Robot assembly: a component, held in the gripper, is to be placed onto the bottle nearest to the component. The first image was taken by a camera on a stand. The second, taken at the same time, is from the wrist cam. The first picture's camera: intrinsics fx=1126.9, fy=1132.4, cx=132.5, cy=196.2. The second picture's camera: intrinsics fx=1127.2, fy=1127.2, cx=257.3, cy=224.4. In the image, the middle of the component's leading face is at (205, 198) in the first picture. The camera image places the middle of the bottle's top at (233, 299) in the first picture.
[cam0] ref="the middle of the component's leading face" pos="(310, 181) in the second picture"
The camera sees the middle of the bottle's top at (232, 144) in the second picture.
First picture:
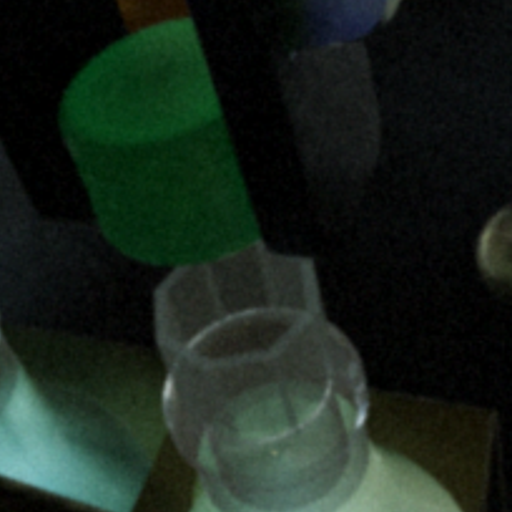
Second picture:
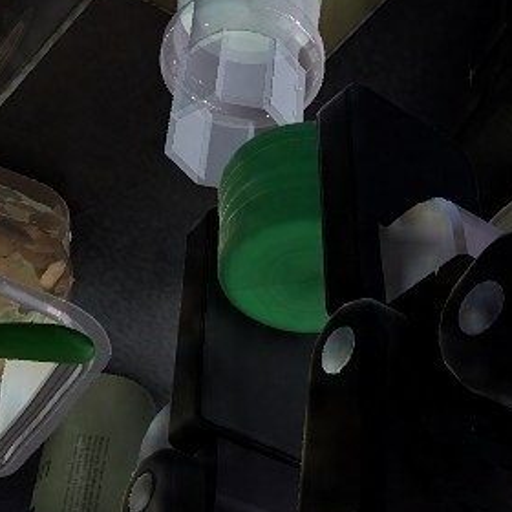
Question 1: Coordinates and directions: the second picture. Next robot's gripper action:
Tilt the component's back end 3.1 deg to the left and 2.1 deg away from the viewer, pivoting on its leading end. Move the component 11 mm to the left. Then slide it straight on.
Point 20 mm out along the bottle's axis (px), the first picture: (193, 172)
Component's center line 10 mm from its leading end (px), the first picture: (182, 133)
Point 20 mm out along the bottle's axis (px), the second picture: (219, 252)
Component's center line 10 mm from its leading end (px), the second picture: (311, 234)
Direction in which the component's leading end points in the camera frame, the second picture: [0.01, -0.73, 0.68]
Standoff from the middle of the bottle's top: 6 mm
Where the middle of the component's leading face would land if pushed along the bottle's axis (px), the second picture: (312, 152)
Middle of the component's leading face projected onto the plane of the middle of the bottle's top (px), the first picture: (216, 231)
